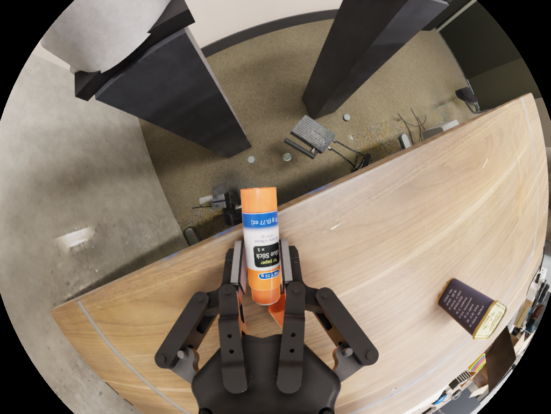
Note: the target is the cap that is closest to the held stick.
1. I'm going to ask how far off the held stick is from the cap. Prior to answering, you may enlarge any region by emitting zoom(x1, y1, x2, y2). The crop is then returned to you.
zoom(150, 210, 310, 370)
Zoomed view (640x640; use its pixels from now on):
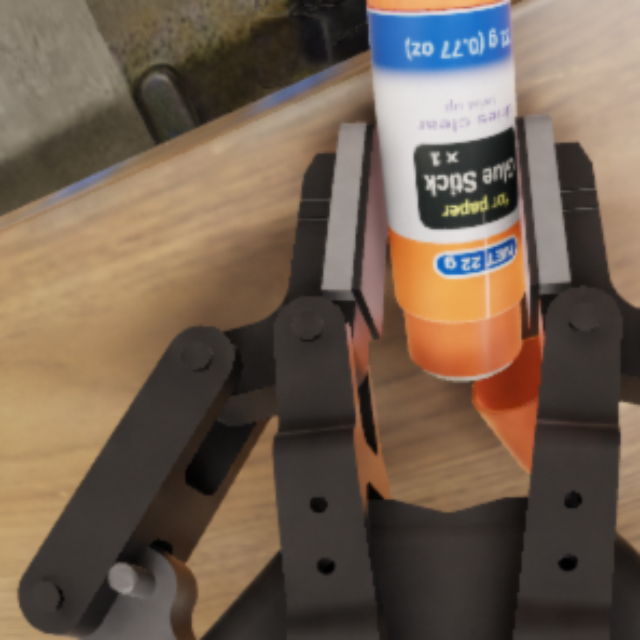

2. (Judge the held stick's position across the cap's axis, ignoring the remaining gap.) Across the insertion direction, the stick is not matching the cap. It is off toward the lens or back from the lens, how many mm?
Toward the lens, 5.2 mm.
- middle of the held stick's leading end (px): (466, 354)
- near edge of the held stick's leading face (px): (480, 381)
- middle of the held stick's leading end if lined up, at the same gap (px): (489, 326)
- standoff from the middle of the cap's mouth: 15.3 mm
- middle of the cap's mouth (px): (521, 372)

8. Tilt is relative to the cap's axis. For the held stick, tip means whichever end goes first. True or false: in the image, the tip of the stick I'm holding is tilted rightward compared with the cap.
False

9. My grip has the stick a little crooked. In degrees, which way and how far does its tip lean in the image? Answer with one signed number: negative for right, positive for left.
25°
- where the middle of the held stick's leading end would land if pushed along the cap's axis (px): (499, 400)
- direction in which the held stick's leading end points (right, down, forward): [0.05, 0.99, 0.13]

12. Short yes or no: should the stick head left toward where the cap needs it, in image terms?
No

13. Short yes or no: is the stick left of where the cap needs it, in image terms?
Yes
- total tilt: 26°
